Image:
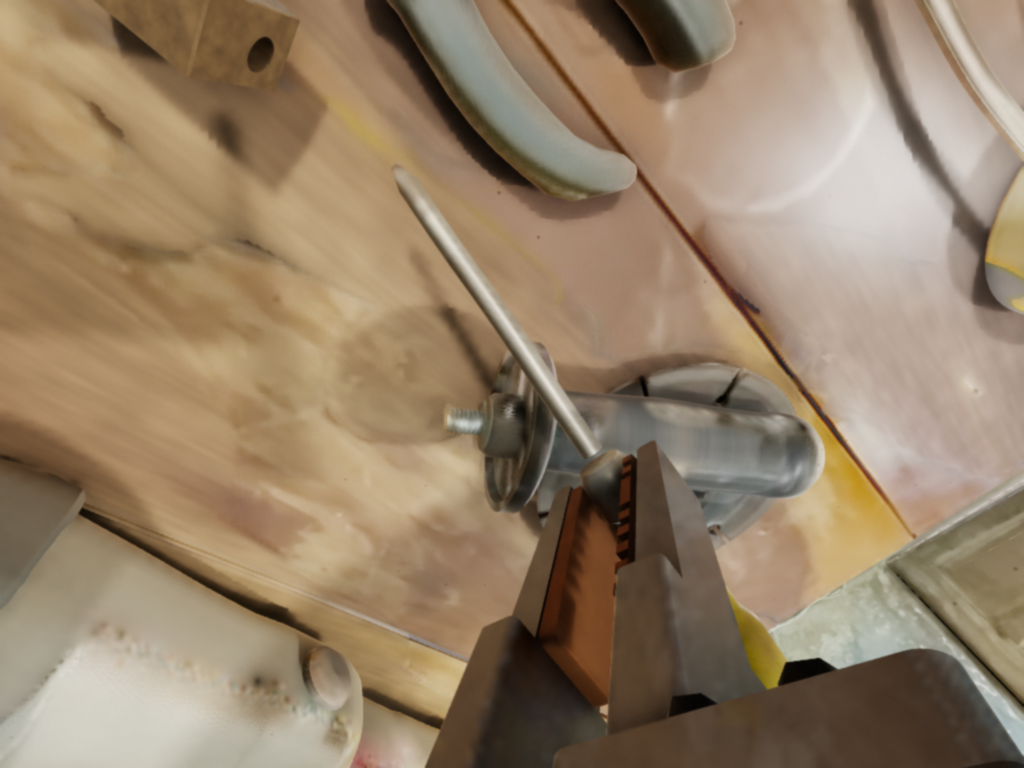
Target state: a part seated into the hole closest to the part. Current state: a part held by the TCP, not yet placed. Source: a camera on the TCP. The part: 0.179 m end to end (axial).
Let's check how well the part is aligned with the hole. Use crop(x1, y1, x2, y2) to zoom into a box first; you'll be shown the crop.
crop(220, 0, 620, 400)
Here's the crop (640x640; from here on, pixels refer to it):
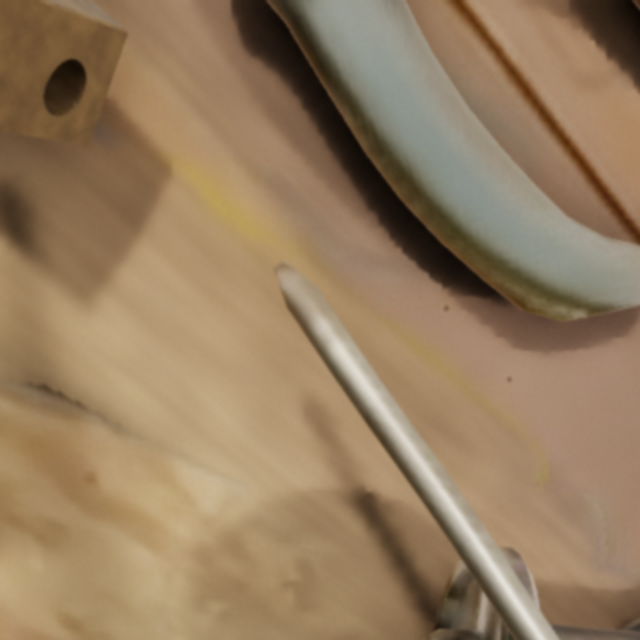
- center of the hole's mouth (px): (65, 88)
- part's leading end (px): (279, 265)
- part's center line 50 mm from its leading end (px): (501, 592)
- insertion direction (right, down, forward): [-0.77, -0.63, -0.02]
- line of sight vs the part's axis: 64 deg
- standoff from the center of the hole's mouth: 32.9 mm

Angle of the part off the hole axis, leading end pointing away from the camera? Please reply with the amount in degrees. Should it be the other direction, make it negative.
4

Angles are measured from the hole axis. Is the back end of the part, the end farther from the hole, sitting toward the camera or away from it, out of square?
Toward the camera

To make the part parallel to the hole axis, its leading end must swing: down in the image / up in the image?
down

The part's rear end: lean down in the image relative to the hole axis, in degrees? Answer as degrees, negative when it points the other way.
16

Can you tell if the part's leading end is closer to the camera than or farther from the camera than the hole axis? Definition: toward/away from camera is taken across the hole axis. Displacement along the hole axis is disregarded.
farther
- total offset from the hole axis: 2.1 mm
